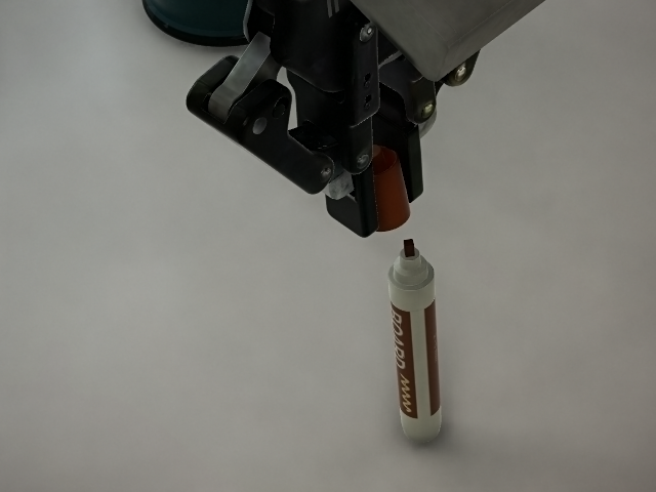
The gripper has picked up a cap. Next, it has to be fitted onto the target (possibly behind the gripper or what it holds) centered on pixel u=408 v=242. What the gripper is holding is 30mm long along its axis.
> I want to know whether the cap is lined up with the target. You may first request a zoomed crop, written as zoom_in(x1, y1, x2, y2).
zoom_in(340, 110, 480, 250)
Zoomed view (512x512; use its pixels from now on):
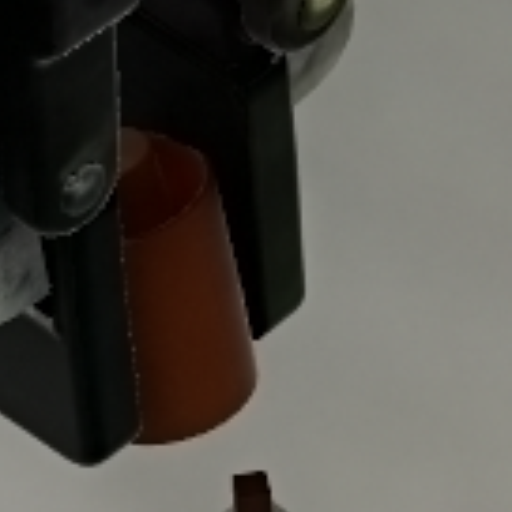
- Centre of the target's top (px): x=251, y=483
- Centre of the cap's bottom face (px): x=171, y=390
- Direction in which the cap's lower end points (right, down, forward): [0.23, 0.77, 0.59]
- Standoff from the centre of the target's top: 11 mm
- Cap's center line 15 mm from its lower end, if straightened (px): x=162, y=284
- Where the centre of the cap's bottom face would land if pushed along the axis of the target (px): x=177, y=463
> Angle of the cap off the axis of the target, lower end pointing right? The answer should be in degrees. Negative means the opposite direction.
9
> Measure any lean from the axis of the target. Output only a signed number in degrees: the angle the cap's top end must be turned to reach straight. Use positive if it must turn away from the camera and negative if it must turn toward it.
-8
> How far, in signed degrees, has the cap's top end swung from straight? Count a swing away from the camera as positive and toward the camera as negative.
+8°
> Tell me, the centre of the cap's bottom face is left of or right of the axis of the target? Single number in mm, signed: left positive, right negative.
7
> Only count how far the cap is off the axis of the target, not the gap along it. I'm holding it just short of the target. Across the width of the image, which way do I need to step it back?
To the right.
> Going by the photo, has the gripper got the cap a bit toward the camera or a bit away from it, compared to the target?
A bit away from the camera, 4 mm.
